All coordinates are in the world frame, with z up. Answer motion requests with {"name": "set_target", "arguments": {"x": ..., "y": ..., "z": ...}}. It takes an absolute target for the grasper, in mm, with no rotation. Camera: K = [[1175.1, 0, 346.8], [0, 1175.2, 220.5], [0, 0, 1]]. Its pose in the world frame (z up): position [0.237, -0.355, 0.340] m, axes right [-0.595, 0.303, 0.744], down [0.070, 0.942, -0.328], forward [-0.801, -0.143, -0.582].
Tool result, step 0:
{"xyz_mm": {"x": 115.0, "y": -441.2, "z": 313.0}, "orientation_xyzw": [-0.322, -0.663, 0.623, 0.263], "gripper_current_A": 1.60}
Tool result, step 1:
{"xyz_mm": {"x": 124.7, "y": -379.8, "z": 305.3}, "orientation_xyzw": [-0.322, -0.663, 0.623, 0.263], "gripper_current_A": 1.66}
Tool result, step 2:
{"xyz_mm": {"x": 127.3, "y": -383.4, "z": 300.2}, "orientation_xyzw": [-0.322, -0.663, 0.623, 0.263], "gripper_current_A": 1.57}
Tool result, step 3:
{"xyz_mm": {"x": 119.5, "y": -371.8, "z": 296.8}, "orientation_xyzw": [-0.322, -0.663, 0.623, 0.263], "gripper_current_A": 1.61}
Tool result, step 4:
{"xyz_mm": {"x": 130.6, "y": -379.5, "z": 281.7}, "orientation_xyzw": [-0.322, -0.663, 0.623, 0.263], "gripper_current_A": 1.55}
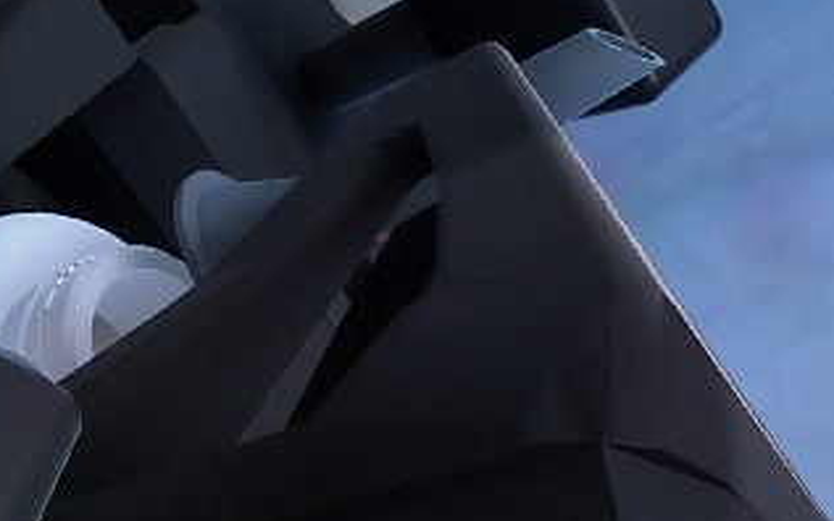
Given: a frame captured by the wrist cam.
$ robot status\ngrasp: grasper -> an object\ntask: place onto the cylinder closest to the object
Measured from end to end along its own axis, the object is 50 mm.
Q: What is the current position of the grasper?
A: {"x": 130.6, "y": -379.5, "z": 281.7}
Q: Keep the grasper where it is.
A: {"name": "set_target", "arguments": {"x": 130.6, "y": -379.5, "z": 281.7}}
